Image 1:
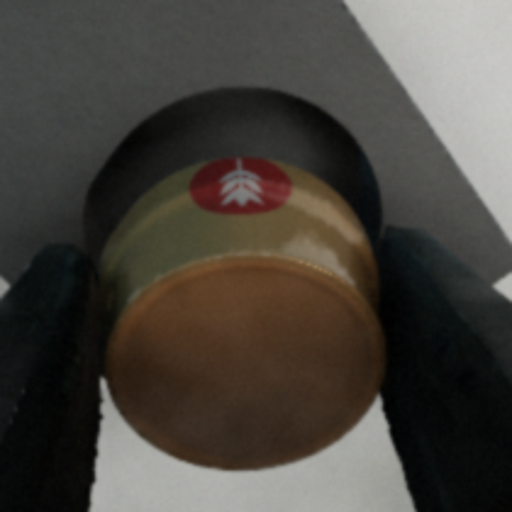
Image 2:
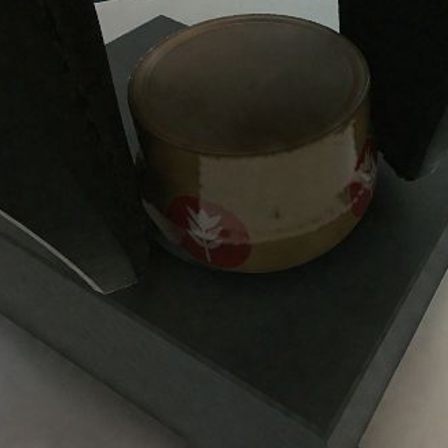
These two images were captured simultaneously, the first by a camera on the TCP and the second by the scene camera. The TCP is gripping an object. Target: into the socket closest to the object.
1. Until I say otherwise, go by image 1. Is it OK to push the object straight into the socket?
No. Tilt the object's tail end 3° to the right, pivoting on its leading end. Shift the object 5.2 mm nearer to the camera. Then slide it straight in.
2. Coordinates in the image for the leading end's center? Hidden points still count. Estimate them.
x=237, y=275
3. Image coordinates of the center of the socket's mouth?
x=234, y=229
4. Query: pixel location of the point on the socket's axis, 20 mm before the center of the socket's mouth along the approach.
x=252, y=312
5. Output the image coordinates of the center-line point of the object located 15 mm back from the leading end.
x=243, y=340
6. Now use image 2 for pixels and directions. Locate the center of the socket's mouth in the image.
x=256, y=171
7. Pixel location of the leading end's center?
x=265, y=179
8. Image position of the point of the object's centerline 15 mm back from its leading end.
x=257, y=108
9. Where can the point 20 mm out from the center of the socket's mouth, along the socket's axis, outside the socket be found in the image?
x=251, y=78
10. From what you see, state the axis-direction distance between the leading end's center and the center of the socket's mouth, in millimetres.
3.4
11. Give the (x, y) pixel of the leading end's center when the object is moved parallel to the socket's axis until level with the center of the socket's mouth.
x=265, y=192
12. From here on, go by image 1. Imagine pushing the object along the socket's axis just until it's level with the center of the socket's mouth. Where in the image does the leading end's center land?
x=234, y=262
